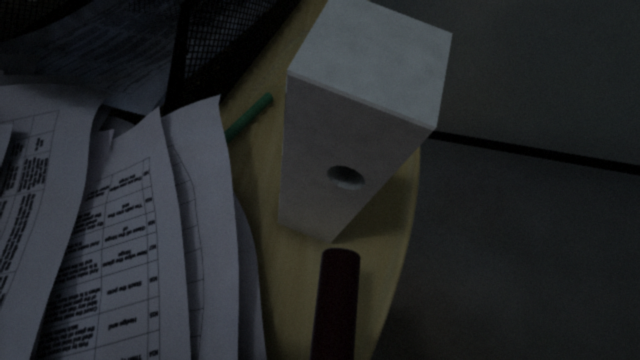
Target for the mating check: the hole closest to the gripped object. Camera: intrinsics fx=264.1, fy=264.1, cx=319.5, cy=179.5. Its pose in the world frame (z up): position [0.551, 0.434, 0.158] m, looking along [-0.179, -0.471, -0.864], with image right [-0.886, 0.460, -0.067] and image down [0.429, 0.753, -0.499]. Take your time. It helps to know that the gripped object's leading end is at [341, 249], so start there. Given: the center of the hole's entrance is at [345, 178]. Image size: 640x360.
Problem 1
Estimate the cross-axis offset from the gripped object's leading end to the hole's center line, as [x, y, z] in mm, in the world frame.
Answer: [4.0, -4.2, -3.8]

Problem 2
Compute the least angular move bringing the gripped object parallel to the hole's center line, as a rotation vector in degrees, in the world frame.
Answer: [6, -6, -11]

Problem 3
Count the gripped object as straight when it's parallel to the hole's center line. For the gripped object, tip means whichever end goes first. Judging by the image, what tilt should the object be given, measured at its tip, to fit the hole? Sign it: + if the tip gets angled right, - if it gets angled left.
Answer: 12°

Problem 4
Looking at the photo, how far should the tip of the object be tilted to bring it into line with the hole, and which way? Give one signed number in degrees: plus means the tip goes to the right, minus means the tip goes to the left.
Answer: 12°

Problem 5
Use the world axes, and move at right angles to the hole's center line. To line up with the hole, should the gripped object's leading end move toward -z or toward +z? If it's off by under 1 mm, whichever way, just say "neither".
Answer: -z

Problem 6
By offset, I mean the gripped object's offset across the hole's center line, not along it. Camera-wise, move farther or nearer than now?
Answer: Farther

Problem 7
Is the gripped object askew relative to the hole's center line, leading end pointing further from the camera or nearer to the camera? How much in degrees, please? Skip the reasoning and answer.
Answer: Nearer, 8°

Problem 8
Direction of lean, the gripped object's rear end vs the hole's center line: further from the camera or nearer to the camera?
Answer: Further

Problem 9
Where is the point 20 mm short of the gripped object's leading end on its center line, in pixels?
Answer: [333, 333]

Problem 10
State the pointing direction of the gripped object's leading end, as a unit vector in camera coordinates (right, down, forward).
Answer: [0.12, -0.93, 0.35]

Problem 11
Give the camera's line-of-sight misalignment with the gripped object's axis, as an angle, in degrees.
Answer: 84°

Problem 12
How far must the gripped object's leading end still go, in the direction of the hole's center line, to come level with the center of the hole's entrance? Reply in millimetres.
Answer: 24.1 mm

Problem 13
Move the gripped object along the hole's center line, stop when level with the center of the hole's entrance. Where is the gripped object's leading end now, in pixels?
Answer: [363, 176]

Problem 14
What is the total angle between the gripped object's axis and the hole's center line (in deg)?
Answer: 14°
